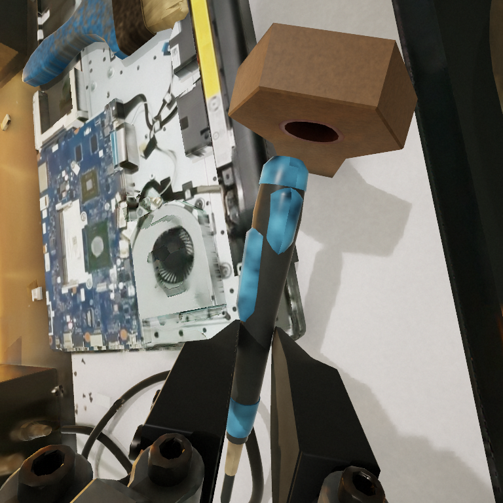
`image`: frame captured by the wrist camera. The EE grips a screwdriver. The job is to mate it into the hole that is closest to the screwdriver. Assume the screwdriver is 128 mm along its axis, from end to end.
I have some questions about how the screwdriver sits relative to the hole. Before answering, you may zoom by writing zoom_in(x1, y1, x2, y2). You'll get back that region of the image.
zoom_in(150, 80, 450, 380)
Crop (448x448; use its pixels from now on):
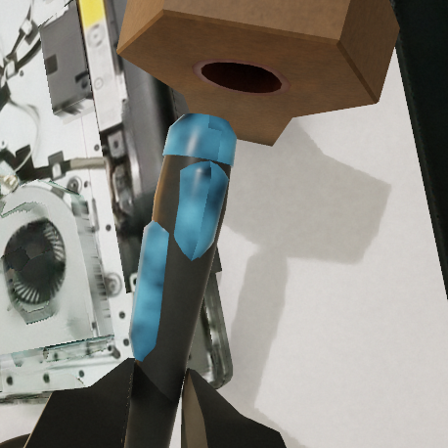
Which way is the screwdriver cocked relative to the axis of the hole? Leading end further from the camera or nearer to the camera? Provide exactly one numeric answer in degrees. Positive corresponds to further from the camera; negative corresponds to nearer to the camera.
-1
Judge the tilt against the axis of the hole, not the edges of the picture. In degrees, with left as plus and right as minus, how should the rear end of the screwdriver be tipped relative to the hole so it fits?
+3°
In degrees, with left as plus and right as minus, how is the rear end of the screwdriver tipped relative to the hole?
-3°
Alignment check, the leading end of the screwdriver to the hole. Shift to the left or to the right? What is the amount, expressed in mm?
Right, 5.2 mm
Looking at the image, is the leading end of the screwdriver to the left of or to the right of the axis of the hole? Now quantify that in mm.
Left, 5.2 mm
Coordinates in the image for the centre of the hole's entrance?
(241, 78)
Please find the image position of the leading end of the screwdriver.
(205, 119)
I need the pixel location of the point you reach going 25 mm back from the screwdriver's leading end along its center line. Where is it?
(184, 234)
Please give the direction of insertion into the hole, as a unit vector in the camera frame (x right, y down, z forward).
[0.23, -0.97, -0.11]
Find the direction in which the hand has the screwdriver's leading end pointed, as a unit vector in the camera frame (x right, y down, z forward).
[0.17, -0.98, -0.12]
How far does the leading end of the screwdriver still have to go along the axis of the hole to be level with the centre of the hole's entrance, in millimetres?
9.8 mm
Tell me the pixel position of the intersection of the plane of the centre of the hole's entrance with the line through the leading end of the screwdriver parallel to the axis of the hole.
(217, 72)
